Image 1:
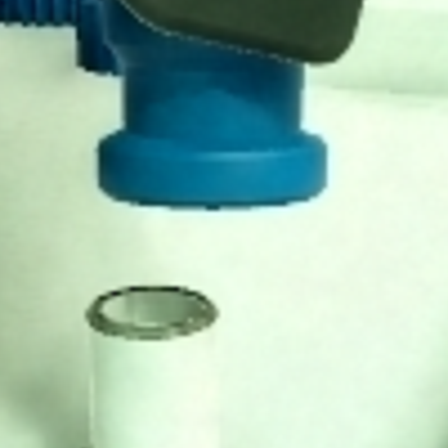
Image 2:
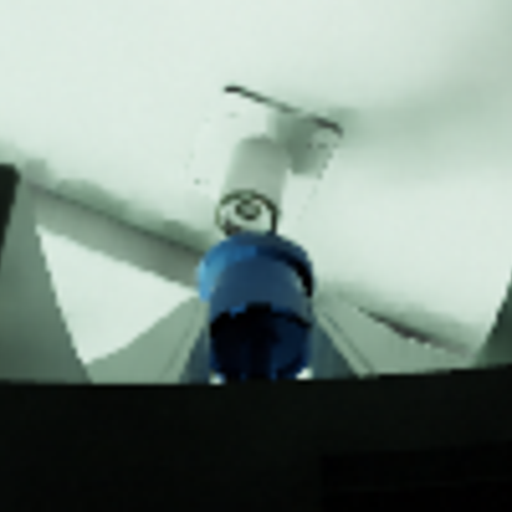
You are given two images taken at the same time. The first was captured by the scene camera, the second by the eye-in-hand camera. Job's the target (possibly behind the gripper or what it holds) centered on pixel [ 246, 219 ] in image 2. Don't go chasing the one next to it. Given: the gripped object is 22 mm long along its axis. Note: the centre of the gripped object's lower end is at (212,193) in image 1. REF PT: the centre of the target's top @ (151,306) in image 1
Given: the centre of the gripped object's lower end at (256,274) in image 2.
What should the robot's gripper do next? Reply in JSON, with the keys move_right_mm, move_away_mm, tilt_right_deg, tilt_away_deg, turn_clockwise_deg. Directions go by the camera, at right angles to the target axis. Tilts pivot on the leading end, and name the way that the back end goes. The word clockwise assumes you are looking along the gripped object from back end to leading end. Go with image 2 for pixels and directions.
{"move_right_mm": -2.8, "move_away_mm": -3.5, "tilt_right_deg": -8, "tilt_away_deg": 0, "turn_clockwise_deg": 0}
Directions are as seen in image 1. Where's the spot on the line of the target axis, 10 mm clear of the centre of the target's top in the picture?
(148,150)
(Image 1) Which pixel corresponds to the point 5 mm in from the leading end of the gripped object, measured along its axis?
(212,111)
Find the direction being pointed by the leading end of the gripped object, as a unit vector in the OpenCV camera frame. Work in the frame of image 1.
[-0.01, 0.94, 0.35]
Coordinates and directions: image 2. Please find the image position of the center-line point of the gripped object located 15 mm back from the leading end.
(258,348)
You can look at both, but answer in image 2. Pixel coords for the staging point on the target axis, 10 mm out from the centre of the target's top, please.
(236,263)
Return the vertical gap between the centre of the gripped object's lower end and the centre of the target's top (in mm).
6.6
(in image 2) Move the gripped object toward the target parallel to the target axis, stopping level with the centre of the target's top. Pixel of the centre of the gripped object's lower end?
(262,244)
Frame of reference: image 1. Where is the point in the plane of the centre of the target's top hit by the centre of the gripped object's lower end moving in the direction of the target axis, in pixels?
(212,293)
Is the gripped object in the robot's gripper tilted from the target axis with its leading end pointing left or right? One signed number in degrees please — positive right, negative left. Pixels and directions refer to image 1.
-1
